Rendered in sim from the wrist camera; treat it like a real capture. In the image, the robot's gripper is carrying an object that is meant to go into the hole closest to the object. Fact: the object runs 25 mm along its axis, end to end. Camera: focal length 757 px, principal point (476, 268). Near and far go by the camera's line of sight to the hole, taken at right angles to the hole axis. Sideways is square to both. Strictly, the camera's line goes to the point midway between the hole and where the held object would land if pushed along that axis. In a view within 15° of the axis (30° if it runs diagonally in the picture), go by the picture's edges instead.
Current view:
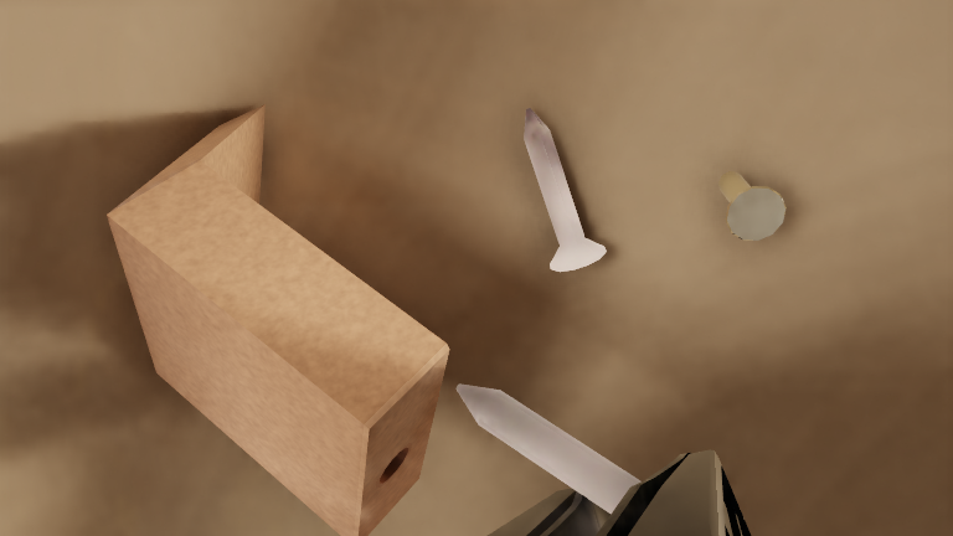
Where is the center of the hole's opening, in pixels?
(394, 465)
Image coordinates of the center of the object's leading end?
(457, 386)
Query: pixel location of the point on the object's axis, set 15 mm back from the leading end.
(579, 466)
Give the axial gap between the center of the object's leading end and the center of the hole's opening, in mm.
2.3 mm
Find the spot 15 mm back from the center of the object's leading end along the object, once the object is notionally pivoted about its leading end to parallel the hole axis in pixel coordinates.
(574, 474)
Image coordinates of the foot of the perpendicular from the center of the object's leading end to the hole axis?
(409, 477)
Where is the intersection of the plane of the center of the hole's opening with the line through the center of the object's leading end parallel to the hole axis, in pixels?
(441, 373)
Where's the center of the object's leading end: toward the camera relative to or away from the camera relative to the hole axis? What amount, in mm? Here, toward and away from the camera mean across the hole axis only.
Toward, 8.7 mm
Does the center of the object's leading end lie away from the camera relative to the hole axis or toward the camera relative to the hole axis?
Toward
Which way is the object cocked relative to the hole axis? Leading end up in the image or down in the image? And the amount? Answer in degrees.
Down, 3 deg
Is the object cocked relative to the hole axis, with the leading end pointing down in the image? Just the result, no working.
Yes
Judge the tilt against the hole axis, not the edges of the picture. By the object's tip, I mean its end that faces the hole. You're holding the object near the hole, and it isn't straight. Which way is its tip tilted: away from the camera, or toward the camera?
away
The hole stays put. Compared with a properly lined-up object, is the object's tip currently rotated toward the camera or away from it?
The tip is rotated 4° away from the camera.
